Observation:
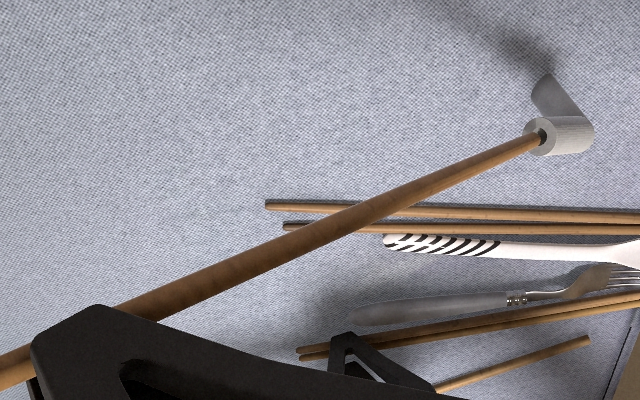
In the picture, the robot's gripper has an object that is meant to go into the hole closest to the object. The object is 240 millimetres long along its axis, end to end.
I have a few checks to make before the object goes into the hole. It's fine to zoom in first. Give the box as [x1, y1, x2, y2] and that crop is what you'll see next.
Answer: [480, 100, 580, 200]
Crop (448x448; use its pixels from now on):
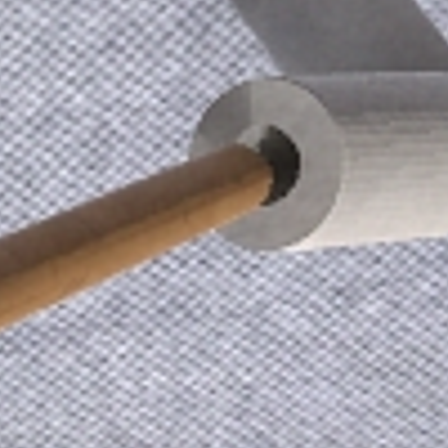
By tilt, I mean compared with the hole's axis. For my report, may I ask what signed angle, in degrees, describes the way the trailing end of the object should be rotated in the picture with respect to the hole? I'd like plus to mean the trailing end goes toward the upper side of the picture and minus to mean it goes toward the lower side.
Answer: +8°
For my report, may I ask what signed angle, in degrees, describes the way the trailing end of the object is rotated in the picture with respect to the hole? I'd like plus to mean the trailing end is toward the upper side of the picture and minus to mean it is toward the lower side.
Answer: -8°
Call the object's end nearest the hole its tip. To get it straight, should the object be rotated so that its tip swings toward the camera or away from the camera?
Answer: Toward the camera
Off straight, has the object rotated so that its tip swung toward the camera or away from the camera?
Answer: Away from the camera
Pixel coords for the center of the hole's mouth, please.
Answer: (263, 165)
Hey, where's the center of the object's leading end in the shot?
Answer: (239, 177)
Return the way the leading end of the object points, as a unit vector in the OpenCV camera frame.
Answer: [0.64, -0.24, 0.73]
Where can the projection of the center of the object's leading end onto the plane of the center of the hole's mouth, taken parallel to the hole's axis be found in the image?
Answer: (261, 176)
